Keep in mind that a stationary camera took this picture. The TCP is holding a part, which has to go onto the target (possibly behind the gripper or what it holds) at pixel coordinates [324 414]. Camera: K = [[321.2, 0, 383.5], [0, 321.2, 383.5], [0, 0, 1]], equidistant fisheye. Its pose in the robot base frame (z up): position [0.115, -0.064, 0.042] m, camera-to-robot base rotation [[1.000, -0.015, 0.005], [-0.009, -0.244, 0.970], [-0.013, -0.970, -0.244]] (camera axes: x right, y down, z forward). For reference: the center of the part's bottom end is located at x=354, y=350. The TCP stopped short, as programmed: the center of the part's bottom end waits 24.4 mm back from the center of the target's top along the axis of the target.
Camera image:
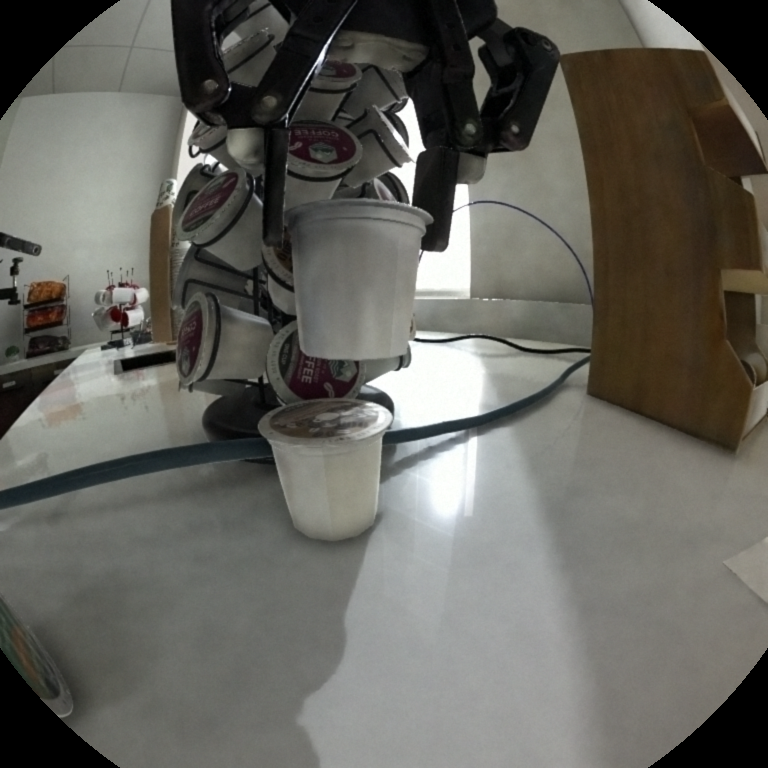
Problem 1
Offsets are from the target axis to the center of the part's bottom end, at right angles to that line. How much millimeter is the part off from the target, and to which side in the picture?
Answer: 11.8 mm to the right
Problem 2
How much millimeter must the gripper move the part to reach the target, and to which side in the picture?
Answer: 11.8 mm to the left
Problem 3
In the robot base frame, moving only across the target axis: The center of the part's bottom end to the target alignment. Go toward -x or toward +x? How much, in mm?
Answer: 12.3 mm -x
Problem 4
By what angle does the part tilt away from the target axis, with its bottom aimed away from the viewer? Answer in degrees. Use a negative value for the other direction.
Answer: 2
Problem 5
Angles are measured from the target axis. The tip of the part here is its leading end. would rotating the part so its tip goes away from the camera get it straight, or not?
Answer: no
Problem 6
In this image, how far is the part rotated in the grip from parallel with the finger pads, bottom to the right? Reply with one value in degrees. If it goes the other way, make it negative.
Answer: 0
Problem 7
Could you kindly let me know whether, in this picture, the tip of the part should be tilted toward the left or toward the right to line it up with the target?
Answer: The tip should be tilted toward the right.
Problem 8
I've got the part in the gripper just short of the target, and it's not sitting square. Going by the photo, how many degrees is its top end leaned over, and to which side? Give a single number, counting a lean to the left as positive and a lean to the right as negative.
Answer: -2°
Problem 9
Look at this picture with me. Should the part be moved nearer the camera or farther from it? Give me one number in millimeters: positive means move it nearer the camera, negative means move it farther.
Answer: -4.7 mm
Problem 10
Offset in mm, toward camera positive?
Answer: 4.7 mm
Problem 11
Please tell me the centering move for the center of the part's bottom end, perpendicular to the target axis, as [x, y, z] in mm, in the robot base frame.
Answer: [-12.3, 3.0, 0.0]
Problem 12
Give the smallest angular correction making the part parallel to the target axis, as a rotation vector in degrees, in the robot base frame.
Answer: [-2, -2, 0]
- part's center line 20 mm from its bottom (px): x=355, y=291
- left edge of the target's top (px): x=259, y=417
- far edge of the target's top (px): x=326, y=396
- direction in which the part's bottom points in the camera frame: [-0.02, 0.96, 0.28]
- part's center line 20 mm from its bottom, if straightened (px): x=353, y=291
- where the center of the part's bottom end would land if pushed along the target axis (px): x=356, y=417
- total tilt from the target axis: 3°
